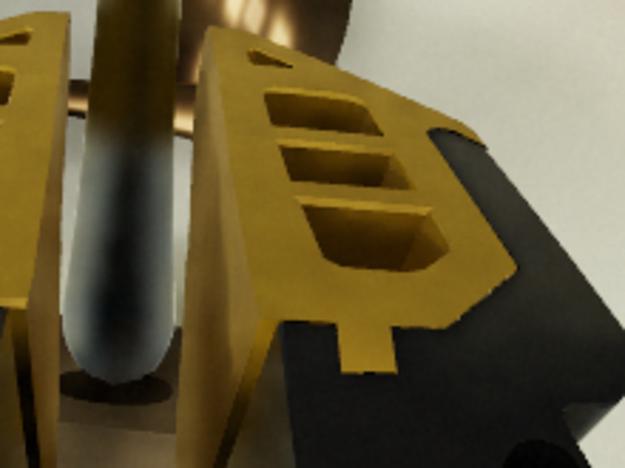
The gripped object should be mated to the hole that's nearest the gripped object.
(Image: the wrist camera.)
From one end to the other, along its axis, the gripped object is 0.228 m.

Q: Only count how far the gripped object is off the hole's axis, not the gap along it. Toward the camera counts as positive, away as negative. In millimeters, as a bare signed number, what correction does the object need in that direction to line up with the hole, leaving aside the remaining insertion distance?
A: -1.8
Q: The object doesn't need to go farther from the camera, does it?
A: Yes, it does.
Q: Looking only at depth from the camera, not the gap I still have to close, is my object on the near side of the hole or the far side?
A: It's on the near side.
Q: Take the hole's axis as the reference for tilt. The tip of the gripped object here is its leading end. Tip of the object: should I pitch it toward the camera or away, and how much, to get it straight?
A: Toward, 2°
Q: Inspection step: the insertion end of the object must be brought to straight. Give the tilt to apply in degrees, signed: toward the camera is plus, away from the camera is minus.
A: 2°
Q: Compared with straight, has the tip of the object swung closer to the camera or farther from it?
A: farther
